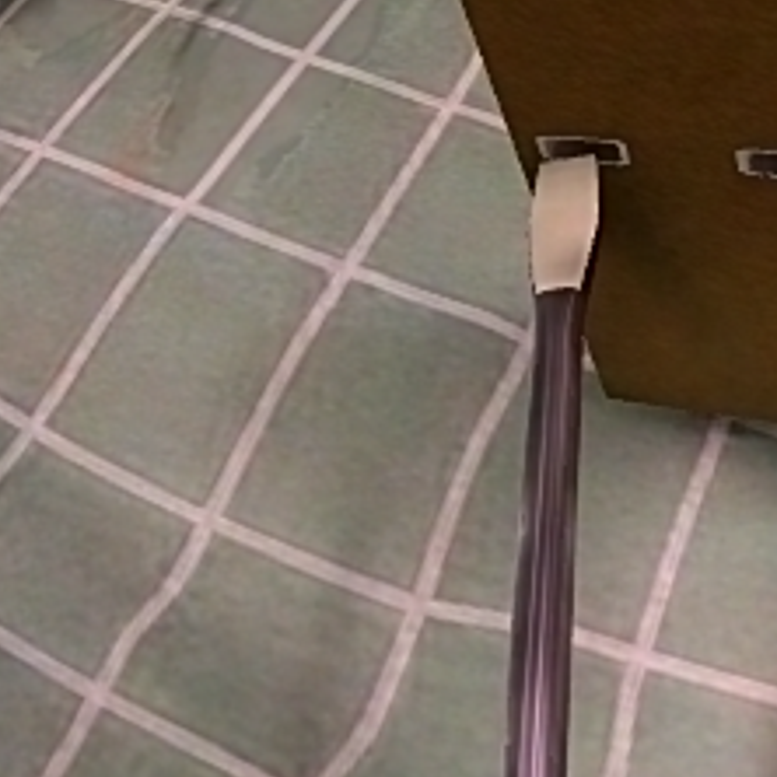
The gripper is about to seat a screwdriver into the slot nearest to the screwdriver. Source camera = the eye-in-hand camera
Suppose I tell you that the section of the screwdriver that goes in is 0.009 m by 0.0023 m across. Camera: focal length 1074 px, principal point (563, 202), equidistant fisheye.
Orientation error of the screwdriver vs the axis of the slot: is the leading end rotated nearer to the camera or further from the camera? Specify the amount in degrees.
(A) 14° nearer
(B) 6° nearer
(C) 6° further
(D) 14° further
D
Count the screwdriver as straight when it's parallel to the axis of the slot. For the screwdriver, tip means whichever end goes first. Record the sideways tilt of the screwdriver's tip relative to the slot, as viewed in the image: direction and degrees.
Left, 12°
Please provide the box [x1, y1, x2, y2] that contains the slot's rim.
[542, 137, 623, 163]
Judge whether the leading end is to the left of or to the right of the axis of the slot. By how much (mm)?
1.2 mm left
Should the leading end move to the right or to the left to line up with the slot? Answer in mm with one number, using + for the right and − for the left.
1.2
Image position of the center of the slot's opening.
(582, 150)
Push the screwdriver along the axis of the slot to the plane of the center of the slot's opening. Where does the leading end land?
(573, 149)
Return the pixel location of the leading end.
(568, 161)
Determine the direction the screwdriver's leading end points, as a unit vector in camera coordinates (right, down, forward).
[0.04, -0.66, 0.75]
